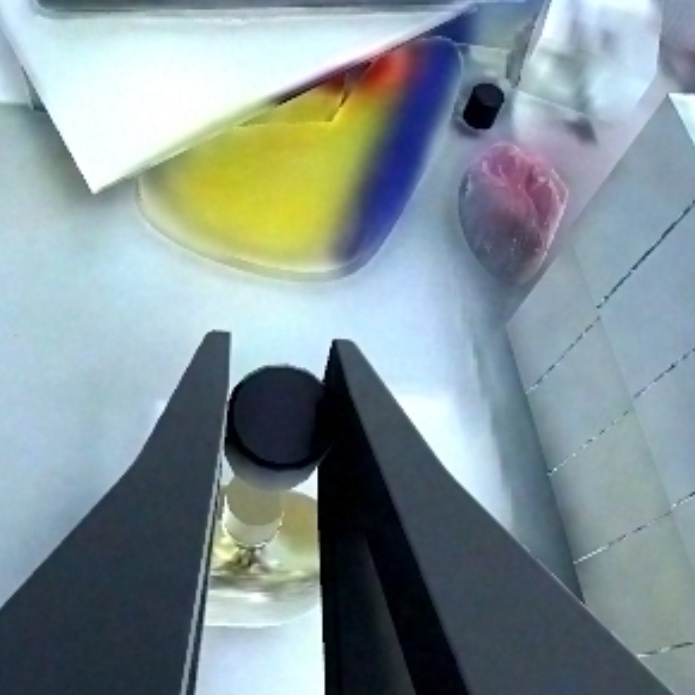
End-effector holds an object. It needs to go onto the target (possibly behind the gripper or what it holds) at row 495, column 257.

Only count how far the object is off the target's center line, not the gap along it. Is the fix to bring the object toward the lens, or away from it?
Away from the lens, 1.8 mm.
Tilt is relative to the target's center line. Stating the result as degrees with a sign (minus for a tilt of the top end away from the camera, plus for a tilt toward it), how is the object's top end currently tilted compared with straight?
+8°
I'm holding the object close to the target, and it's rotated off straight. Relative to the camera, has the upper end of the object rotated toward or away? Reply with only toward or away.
toward
